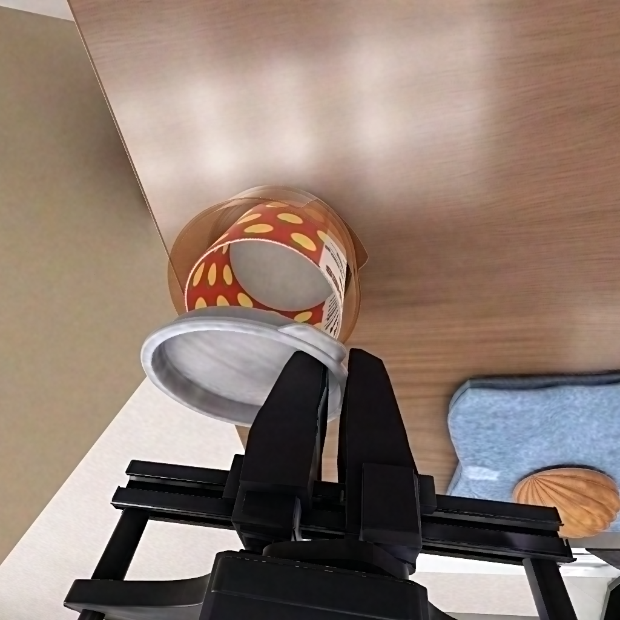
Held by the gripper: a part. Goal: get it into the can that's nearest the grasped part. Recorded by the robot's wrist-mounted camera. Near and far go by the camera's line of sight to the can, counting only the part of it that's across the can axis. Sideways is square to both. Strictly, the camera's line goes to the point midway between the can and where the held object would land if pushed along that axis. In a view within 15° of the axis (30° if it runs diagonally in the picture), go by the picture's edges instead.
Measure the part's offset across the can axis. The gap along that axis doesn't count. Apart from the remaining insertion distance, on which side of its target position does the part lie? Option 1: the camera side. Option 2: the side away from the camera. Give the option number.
2
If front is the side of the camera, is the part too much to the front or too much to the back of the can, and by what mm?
Too much to the back, 2.5 mm.
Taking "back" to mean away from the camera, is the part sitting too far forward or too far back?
too far back
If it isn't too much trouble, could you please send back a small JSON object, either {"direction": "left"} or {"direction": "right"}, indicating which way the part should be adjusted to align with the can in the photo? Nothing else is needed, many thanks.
{"direction": "left"}
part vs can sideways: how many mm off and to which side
4.4 mm, right
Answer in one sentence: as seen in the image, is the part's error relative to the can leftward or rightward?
Its error is rightward.
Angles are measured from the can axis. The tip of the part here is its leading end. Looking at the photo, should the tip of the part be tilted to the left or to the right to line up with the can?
To the right.
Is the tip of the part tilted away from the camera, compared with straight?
No
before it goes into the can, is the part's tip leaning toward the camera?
yes
